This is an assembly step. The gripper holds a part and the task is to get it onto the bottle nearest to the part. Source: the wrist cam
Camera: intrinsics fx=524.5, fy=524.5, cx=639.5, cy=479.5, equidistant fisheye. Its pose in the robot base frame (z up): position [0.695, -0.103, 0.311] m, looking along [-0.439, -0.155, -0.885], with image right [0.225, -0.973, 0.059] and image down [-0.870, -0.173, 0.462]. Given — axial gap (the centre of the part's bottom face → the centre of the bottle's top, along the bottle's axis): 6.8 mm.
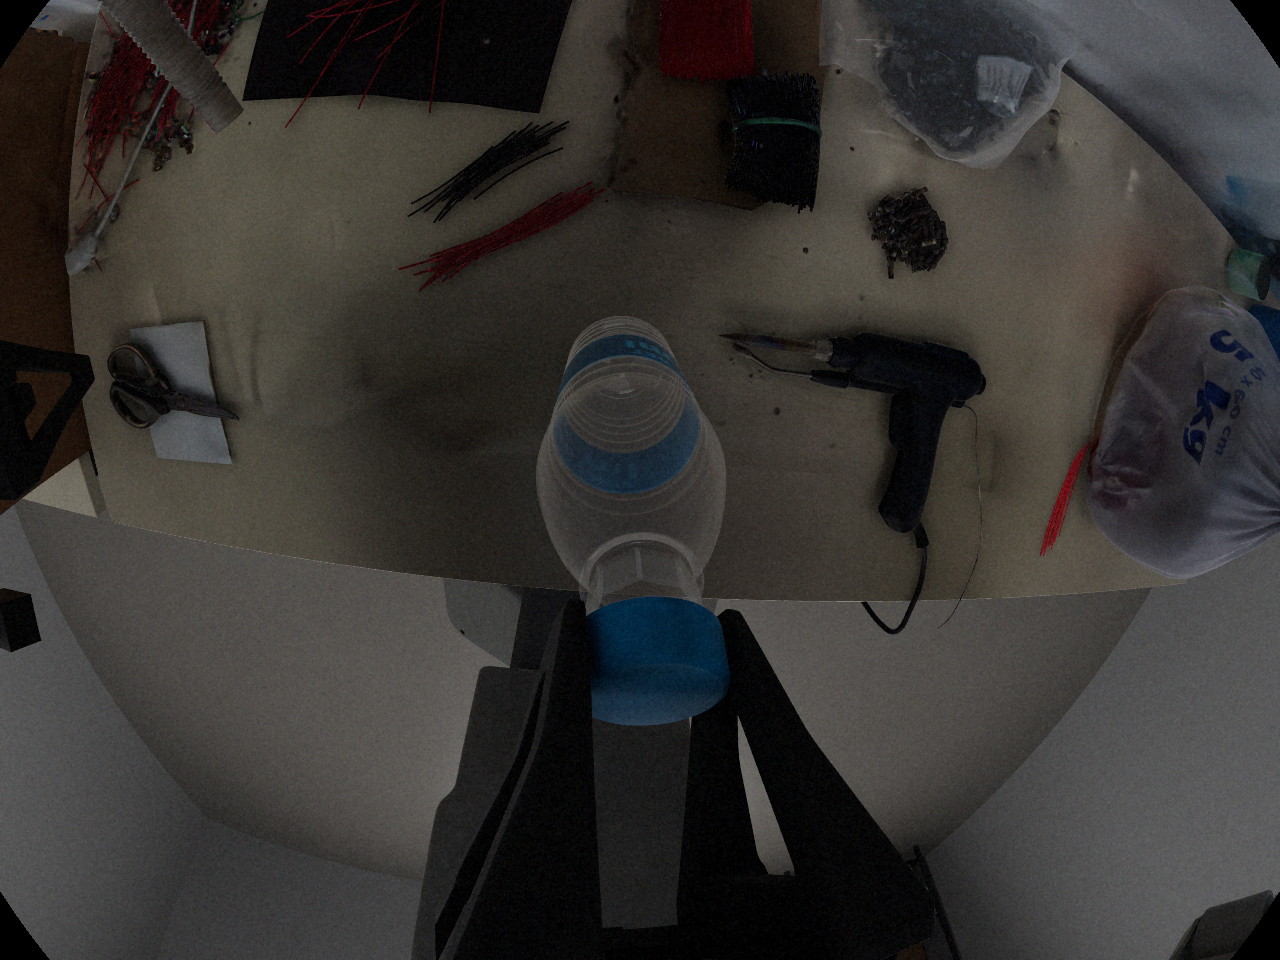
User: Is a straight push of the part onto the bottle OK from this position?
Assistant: No. Tilt the part's rear end 13° toward the camera, pivoting on its leading end. Move the part 1 mm away from the camera. Then slide it straight on.
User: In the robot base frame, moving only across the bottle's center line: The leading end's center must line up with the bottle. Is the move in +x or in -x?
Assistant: -x
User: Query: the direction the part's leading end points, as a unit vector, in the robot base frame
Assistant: [0.22, 0.06, -0.97]
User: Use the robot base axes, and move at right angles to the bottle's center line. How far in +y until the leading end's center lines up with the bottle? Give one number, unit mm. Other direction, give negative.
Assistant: 0
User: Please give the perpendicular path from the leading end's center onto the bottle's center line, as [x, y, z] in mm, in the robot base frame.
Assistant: [-0.7, -0.4, 0.0]
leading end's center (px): (646, 639)
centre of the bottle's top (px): (645, 621)
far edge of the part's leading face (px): (650, 674)
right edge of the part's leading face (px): (721, 631)
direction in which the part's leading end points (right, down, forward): [-0.07, -0.65, 0.75]
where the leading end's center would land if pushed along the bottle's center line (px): (644, 618)
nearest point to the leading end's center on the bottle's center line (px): (647, 642)
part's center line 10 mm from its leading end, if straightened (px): (650, 673)
